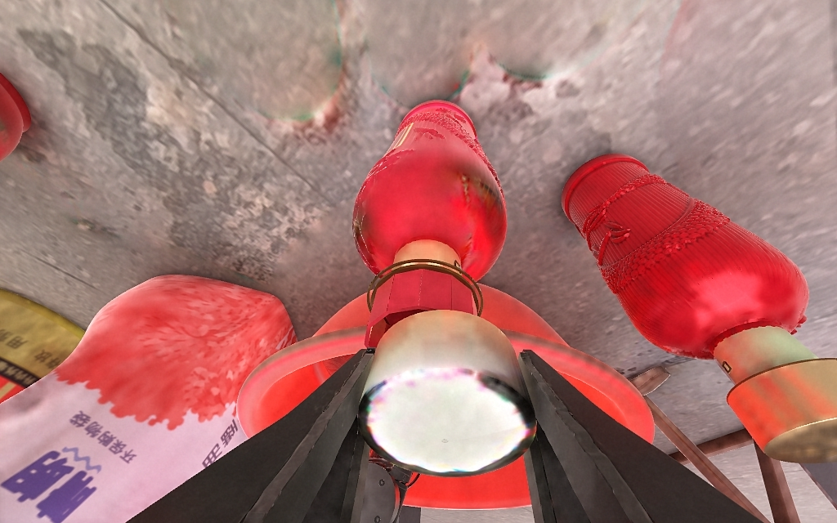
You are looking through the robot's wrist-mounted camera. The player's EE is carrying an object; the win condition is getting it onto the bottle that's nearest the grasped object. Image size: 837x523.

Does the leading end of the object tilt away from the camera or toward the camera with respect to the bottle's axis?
away
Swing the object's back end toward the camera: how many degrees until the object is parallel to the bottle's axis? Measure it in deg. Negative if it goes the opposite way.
-10
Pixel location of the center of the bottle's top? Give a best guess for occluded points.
[421, 346]
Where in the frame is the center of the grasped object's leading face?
[444, 364]
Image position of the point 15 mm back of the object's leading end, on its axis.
[444, 406]
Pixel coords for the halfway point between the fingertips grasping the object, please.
[444, 364]
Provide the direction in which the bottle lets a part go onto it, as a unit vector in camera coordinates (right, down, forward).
[0.07, -0.61, 0.79]
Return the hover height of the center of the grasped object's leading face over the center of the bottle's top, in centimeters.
0.64
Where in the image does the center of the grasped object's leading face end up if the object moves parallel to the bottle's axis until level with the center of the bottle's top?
[444, 347]
